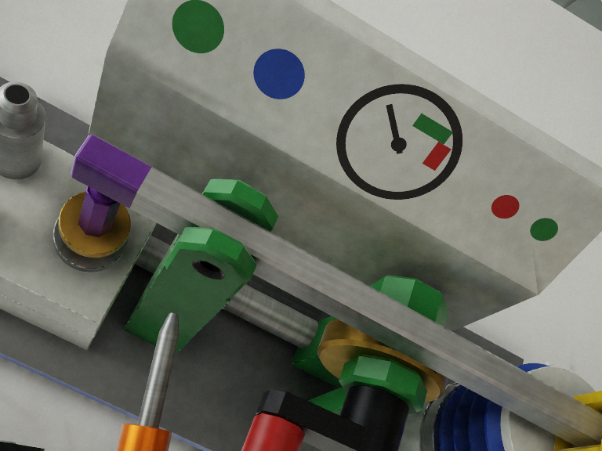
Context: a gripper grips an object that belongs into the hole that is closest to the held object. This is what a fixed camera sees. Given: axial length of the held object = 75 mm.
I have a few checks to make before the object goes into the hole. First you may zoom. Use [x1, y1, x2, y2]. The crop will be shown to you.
[100, 220, 320, 440]
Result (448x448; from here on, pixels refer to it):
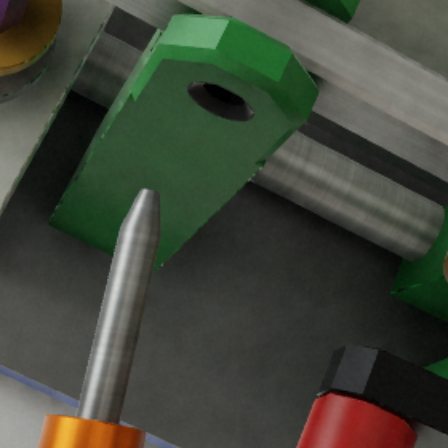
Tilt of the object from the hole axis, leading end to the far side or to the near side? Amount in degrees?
near side, 6°
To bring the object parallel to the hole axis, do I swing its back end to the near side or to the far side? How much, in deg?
near side, 6°
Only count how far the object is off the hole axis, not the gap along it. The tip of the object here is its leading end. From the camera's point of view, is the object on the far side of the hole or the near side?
The far side
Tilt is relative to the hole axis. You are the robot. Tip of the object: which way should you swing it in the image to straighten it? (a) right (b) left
a
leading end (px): (149, 191)
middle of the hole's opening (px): (220, 101)
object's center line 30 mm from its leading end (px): (101, 400)
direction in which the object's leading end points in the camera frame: [0.15, -0.92, 0.37]
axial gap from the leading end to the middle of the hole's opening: 0.014 m
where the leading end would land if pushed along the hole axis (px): (189, 112)
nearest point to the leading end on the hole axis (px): (180, 183)
